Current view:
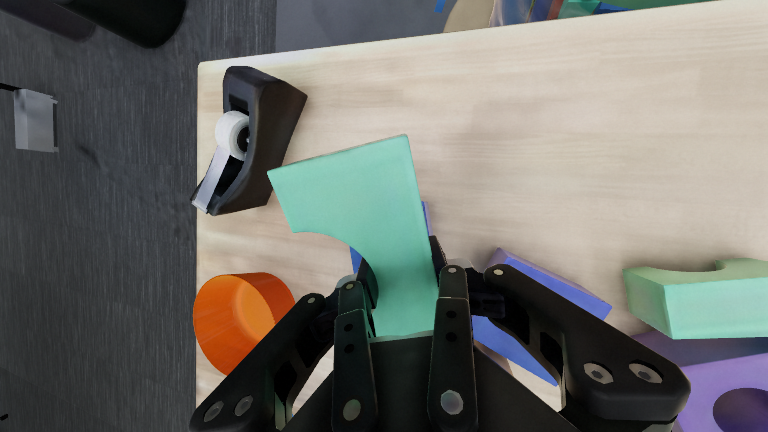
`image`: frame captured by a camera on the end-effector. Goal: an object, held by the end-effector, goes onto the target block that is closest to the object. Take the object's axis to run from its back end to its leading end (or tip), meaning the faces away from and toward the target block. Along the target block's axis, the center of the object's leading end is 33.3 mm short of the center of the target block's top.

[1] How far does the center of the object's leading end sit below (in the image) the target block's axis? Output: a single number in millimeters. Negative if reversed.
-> -6.7
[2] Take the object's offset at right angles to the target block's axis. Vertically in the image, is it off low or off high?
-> High
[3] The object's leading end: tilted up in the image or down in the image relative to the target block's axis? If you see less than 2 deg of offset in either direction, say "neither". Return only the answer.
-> up
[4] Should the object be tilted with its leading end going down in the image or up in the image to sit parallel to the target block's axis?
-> down
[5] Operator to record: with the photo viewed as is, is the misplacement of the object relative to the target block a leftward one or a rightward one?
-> Rightward
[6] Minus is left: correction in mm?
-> -1.9 mm
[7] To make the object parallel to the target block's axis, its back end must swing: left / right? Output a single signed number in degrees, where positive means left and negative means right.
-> 11
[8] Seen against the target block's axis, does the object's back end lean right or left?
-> right
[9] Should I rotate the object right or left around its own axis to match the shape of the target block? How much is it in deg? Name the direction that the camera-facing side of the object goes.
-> right, 1 deg
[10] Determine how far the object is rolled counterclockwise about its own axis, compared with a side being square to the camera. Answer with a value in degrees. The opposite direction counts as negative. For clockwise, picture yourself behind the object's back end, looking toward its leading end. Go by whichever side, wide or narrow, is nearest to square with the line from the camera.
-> 24
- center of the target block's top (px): (388, 248)
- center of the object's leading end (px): (379, 248)
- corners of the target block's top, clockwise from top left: (343, 213), (424, 200), (437, 287), (356, 291)
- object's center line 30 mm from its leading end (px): (374, 272)
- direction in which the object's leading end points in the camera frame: [0.07, -0.36, 0.93]
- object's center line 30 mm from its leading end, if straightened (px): (364, 258)
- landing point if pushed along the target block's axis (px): (390, 241)
